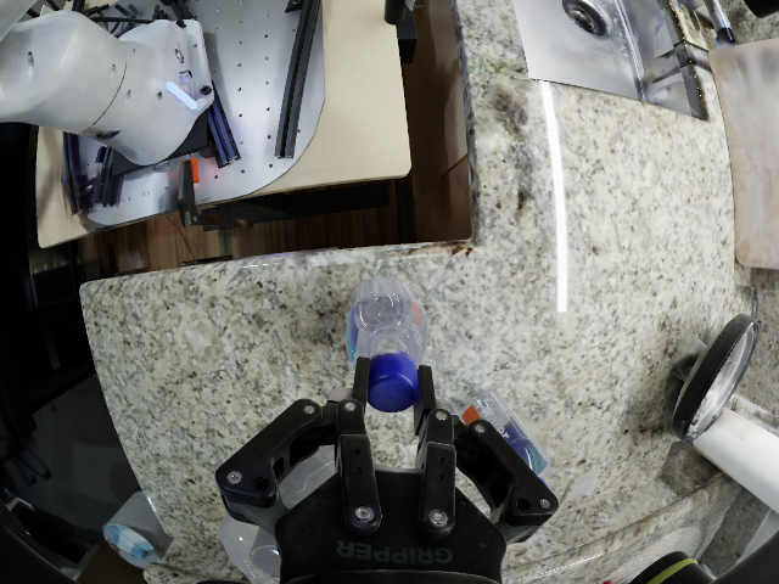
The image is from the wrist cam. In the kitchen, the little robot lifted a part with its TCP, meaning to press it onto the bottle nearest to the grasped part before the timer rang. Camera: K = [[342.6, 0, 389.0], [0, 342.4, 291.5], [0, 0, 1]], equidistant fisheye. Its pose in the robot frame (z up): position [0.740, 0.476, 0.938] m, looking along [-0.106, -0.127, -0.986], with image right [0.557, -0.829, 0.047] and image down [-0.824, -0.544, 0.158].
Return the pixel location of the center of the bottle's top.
(390, 359)
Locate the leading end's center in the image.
(391, 370)
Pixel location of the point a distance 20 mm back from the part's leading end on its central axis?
(391, 392)
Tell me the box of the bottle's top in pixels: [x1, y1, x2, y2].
[370, 340, 410, 377]
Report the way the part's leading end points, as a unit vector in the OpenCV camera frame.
[0.00, -0.42, 0.91]
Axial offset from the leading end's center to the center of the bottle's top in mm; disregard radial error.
12.7 mm
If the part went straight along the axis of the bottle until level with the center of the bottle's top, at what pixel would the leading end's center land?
(390, 362)
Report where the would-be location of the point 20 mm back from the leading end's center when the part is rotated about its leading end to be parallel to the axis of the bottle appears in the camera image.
(393, 384)
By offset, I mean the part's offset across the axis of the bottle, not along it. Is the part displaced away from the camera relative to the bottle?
Yes
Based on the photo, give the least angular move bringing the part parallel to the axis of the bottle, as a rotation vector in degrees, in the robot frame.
[-6, 14, 0]
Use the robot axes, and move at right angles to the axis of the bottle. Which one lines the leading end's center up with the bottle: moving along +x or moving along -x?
+x
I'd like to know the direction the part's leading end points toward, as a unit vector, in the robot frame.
[0.25, 0.11, -0.96]
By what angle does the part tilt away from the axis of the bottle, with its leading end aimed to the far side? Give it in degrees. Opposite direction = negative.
-15
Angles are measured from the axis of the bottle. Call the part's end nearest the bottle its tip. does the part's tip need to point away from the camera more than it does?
yes
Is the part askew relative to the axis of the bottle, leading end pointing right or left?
right
